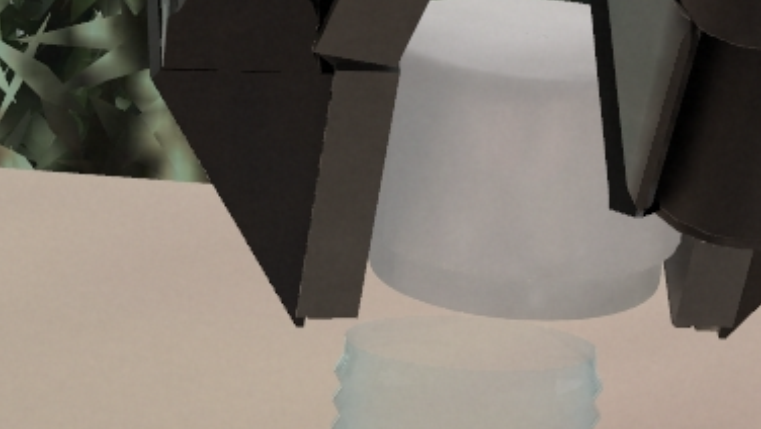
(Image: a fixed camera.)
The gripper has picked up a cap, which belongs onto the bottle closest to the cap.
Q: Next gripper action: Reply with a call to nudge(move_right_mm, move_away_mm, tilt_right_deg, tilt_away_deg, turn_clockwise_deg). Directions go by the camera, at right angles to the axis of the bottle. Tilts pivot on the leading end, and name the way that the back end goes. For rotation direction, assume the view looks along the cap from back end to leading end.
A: nudge(-3.9, -0.4, -1, 8, 0)
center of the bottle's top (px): (469, 363)
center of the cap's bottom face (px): (514, 272)
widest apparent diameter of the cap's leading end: 292 px
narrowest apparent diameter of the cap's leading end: 93 px
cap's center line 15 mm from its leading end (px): (526, 128)
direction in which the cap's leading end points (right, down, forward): [-0.09, 0.95, 0.31]
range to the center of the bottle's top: 46.6 cm
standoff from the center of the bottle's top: 9 mm
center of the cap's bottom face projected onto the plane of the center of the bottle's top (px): (508, 365)
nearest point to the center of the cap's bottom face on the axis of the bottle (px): (475, 271)
